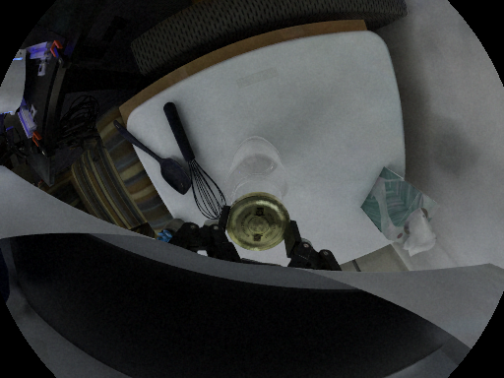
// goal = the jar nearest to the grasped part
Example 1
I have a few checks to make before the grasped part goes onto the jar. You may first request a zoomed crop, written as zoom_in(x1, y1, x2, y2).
zoom_in(200, 150, 310, 260)
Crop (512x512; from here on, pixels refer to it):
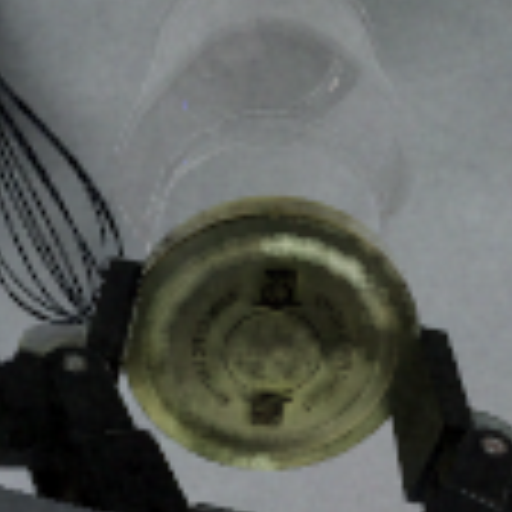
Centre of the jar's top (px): (268, 248)
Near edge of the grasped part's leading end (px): (265, 193)
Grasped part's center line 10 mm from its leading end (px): (271, 352)
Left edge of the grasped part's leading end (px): (125, 333)
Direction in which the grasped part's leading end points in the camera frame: [-0.01, -0.33, 0.94]
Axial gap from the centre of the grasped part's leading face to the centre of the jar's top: 22 mm
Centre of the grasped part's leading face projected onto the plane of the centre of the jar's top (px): (268, 277)
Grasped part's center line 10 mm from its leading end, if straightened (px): (270, 357)
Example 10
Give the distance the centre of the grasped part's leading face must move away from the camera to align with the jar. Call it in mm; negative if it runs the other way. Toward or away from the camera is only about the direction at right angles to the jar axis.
-9
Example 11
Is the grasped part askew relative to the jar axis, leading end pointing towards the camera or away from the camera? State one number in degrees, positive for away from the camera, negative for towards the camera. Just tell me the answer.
+7.3
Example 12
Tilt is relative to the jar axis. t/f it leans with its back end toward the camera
true
